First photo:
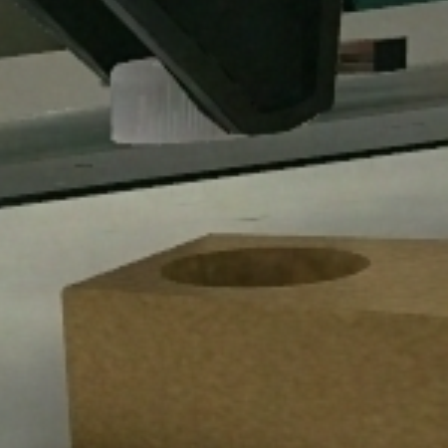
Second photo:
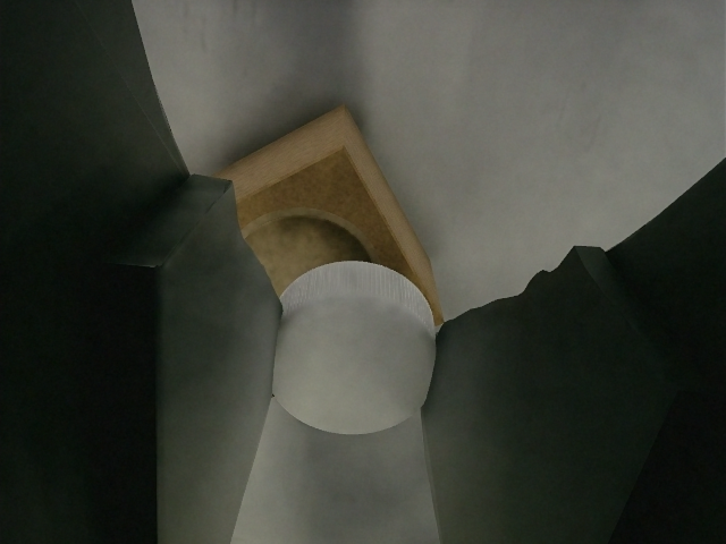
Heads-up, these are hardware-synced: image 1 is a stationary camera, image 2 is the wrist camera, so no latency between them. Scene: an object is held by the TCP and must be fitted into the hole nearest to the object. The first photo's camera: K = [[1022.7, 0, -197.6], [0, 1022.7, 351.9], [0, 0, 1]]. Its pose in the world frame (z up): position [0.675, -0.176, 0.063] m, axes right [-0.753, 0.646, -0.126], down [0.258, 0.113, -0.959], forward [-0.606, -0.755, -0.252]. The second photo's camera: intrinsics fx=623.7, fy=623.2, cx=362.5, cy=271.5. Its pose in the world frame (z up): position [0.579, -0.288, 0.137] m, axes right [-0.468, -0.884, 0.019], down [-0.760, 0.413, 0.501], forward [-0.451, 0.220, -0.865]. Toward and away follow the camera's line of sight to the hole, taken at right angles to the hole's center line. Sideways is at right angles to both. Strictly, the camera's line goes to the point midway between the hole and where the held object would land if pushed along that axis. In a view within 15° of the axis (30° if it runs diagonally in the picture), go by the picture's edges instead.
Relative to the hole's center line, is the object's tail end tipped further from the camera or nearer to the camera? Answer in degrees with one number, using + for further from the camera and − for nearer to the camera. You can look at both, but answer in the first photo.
-1
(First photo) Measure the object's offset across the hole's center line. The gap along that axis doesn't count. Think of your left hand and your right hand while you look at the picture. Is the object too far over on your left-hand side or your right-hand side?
It's too far over on the left-hand side.
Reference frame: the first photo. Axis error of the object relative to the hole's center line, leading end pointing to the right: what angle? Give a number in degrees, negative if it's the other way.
0
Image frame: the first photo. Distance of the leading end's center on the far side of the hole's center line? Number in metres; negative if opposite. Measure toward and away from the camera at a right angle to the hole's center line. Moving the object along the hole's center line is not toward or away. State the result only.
0.0073
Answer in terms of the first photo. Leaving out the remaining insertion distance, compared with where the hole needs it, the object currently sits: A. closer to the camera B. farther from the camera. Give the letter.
B
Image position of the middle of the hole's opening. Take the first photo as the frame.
[260, 265]
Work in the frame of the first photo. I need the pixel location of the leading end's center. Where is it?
[208, 130]
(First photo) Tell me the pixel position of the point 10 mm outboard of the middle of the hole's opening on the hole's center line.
[259, 199]
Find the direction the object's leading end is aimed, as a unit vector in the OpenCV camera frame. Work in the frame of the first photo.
[0.13, 0.95, 0.27]
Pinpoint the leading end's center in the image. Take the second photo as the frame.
[352, 331]
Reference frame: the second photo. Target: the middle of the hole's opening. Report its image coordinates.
[303, 280]
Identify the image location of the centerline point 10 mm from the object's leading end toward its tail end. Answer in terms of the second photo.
[351, 367]
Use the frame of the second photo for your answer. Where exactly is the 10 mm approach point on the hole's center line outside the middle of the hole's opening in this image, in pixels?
[299, 307]
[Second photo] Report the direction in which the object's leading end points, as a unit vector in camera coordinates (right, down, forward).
[0.00, -0.50, 0.87]
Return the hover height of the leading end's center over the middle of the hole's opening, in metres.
0.0201 m
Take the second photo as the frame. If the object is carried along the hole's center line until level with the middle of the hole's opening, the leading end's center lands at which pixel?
[352, 273]
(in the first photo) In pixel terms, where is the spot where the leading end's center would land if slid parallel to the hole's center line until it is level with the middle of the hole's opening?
[211, 258]
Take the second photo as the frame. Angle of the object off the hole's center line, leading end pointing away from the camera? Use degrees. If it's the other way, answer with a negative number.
0
